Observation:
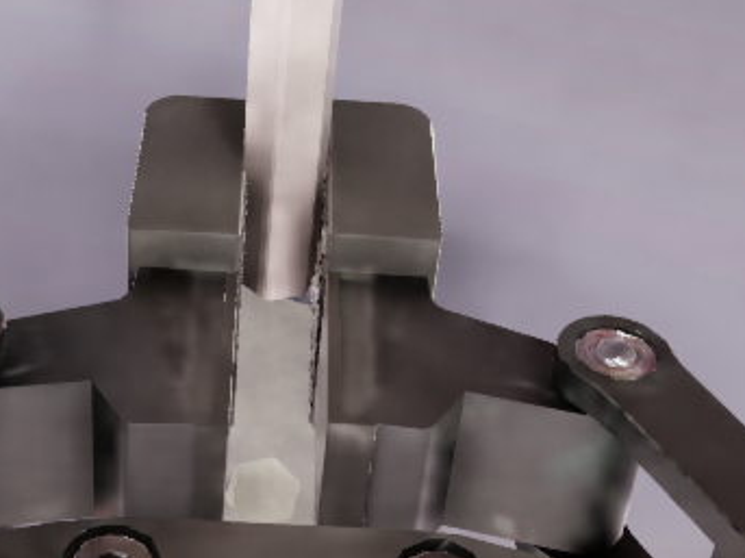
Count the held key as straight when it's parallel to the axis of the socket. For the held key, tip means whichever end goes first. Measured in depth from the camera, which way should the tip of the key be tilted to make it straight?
Away from the camera

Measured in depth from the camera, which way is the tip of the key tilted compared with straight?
Toward the camera

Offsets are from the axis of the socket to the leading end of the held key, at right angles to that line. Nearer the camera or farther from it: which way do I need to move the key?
Nearer the camera.
